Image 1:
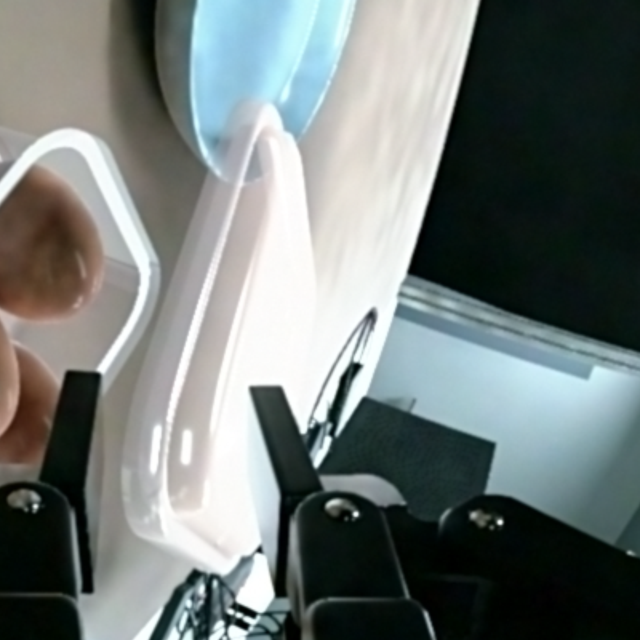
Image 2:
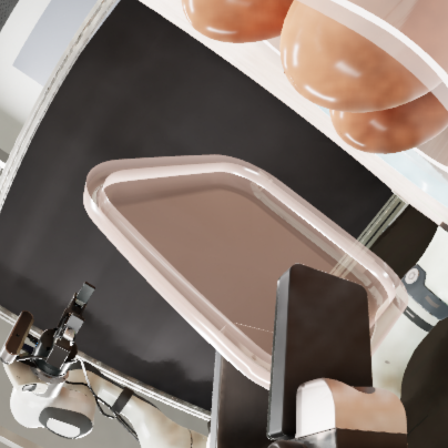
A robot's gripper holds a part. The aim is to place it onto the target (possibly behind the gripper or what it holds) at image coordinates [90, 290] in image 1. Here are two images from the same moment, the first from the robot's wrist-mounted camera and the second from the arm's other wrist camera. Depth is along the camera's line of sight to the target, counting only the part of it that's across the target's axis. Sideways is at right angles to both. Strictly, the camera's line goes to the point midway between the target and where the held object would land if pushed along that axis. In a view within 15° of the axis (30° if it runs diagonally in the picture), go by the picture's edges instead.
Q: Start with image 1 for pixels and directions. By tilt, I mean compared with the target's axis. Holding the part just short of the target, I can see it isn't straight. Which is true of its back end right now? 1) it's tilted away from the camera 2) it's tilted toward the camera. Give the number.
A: 1
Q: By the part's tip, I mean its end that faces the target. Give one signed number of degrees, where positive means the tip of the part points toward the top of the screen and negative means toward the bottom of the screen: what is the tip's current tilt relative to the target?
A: -15
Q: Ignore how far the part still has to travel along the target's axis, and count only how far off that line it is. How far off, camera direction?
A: 2 mm too far from the camera.
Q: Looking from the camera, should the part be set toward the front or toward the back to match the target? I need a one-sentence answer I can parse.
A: It should be set toward the front.
